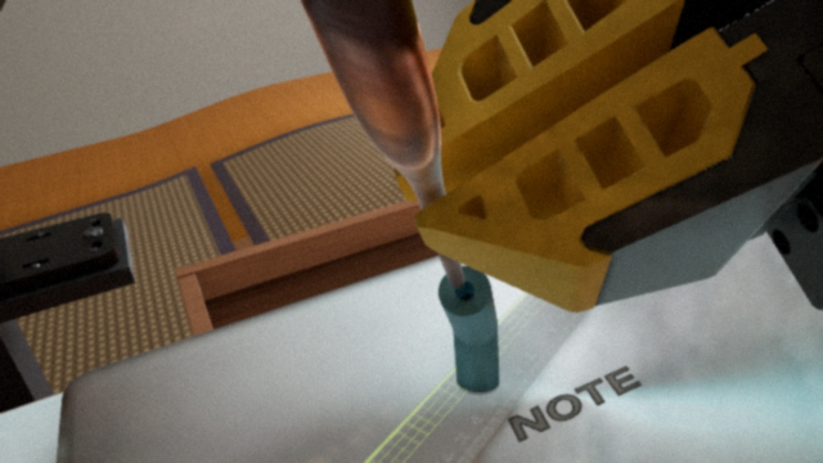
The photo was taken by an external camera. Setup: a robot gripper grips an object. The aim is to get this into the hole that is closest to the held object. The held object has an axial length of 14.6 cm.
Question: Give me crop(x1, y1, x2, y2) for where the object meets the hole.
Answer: crop(390, 230, 520, 360)
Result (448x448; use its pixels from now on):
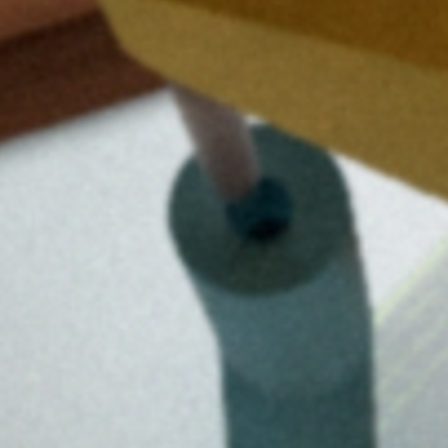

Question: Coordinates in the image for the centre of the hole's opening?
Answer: (258, 208)

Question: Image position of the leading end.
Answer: (234, 182)

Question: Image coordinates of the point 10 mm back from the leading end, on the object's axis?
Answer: (222, 146)

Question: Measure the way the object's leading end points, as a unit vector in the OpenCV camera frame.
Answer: [0.17, 0.39, 0.90]

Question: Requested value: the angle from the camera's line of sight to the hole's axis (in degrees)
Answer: 19

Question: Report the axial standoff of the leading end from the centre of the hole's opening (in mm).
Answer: 1

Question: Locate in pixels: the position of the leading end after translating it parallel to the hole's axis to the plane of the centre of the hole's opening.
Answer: (235, 185)

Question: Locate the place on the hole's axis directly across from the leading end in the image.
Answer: (257, 205)

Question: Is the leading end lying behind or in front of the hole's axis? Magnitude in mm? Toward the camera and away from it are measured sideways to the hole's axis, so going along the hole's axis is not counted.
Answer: 3 mm behind
